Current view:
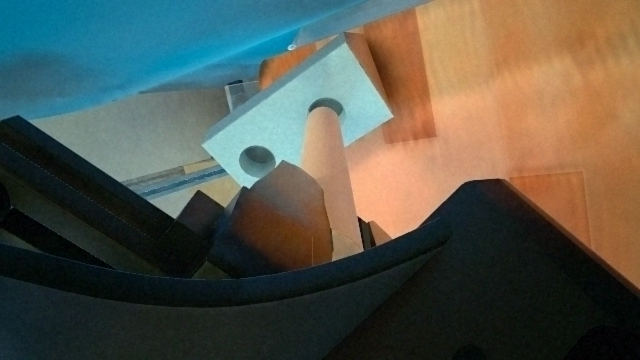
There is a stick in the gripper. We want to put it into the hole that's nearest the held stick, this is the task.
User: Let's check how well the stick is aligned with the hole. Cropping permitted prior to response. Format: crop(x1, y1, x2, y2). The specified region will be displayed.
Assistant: crop(230, 60, 380, 210)
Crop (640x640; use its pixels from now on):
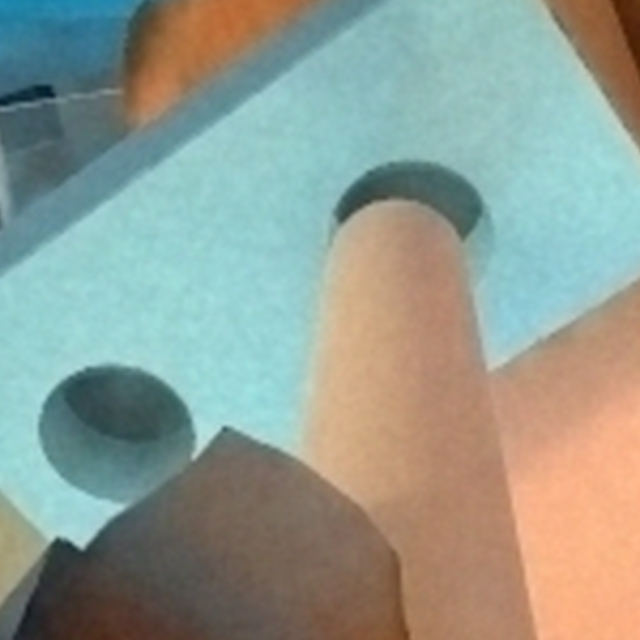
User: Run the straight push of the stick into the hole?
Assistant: Not yet. Tilt the stick's back end 10° further from the camera, pivoting on its leading end. Shift the stick 2 mm to the right and 2 mm further from the camera. Then guide it straight in.
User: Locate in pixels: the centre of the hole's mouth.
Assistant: x=411, y=240
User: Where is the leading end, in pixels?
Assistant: x=397, y=267
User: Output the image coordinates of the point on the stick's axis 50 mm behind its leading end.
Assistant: x=403, y=415
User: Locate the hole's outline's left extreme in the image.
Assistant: x=327, y=245
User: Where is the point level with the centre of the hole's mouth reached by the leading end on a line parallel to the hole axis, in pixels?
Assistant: x=394, y=225
